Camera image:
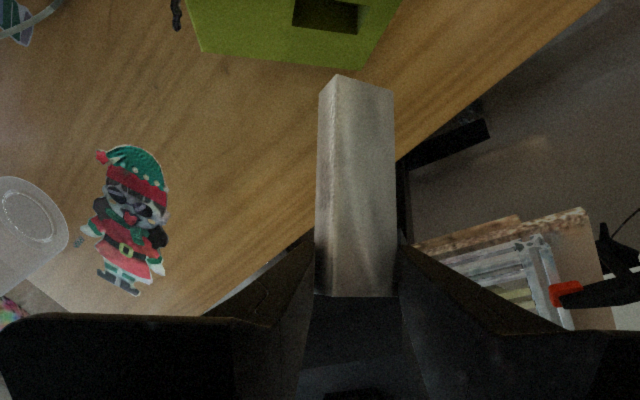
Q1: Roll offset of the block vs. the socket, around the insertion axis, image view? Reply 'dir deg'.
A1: cw 14

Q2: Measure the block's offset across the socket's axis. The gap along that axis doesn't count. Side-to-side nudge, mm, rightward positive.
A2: -11 mm

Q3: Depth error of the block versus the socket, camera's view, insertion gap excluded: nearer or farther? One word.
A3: farther

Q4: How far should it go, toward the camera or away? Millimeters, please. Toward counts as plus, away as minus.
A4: +6 mm

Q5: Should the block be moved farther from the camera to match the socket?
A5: No

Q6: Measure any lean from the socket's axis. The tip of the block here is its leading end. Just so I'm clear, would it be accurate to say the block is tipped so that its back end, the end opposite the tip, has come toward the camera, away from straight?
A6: Yes

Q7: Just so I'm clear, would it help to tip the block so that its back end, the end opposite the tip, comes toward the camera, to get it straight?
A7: No

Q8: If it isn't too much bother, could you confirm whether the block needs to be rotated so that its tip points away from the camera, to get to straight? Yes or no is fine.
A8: No

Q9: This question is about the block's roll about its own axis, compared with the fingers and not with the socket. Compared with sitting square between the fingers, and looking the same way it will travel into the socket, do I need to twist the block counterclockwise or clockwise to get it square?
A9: counterclockwise
